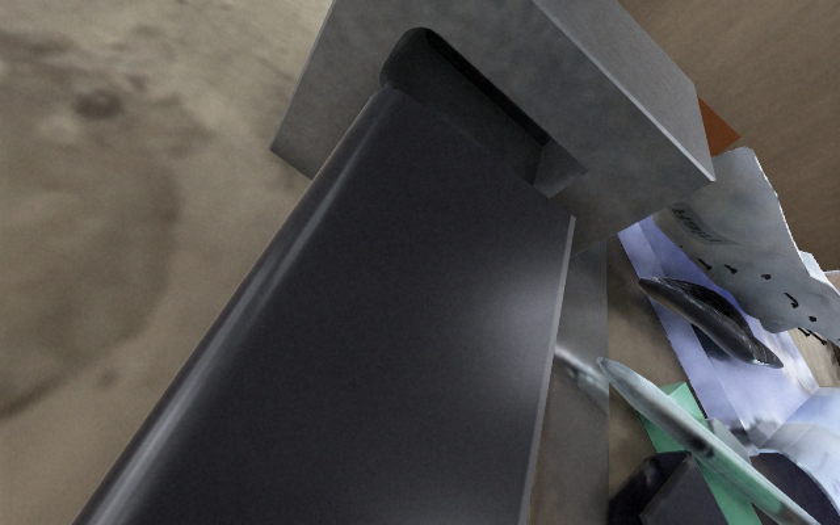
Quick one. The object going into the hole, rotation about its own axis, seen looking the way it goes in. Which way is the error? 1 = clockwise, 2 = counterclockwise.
2
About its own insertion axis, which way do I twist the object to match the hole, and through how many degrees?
Clockwise, through 3 degrees.
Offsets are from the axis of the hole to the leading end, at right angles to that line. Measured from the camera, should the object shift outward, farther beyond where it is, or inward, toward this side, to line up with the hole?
Inward
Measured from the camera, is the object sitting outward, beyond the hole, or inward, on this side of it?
Outward
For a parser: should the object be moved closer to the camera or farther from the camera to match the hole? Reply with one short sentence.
It should be moved closer to the camera.
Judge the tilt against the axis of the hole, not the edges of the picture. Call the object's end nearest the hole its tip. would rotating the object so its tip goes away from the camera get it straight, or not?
yes
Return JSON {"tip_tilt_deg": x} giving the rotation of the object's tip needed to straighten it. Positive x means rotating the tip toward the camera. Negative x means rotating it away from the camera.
{"tip_tilt_deg": -5}
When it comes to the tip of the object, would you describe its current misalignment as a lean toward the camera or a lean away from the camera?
Toward
